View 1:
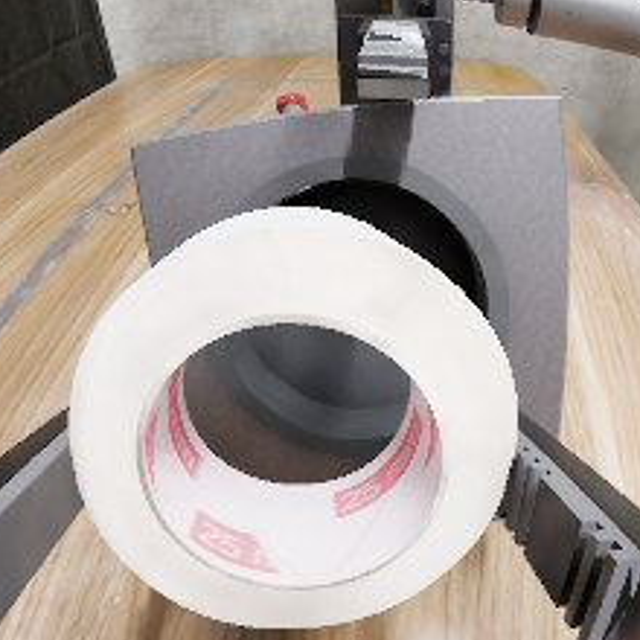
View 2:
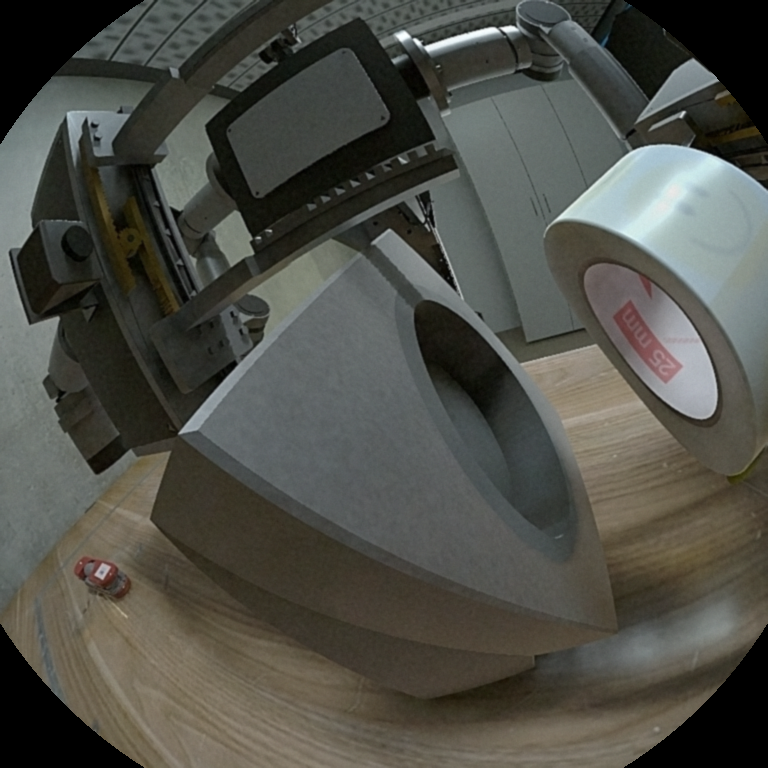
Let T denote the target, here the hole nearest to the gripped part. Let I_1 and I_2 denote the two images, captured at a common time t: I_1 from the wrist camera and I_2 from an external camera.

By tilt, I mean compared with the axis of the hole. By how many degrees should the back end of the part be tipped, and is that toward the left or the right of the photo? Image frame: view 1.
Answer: 9°, toward the left.
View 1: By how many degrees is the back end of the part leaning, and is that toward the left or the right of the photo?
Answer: 9°, toward the right.
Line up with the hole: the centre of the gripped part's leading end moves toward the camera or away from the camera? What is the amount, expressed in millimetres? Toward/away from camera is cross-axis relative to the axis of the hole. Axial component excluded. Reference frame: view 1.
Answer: toward, 6.6 mm
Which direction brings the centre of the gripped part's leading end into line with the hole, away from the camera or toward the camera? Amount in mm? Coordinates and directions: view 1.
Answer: toward, 6.6 mm
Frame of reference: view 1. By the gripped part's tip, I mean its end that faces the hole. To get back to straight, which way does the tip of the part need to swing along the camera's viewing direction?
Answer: Toward the camera
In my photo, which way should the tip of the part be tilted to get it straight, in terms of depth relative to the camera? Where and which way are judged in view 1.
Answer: Toward the camera
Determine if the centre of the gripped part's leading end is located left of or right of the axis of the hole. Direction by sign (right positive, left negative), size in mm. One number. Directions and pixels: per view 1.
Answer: -7.2
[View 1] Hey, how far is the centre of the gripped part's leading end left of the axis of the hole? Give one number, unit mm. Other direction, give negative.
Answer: +7.2
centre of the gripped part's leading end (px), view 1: (289, 386)
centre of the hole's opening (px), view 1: (350, 318)
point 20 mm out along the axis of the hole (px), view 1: (343, 345)
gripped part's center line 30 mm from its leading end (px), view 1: (287, 473)
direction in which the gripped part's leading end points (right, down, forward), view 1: [0.03, -0.40, 0.92]
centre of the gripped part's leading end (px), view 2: (642, 358)
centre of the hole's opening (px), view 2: (507, 407)
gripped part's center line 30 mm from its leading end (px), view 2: (714, 277)
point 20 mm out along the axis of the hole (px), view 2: (573, 362)
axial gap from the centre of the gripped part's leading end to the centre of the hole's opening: 33.9 mm
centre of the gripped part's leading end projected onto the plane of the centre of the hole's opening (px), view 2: (519, 440)
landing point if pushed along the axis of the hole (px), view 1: (314, 331)
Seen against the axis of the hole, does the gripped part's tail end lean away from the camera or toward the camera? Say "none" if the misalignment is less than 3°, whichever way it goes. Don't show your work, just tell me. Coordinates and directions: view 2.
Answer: away
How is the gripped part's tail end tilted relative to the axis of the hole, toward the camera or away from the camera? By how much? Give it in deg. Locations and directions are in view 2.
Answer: away, 8°
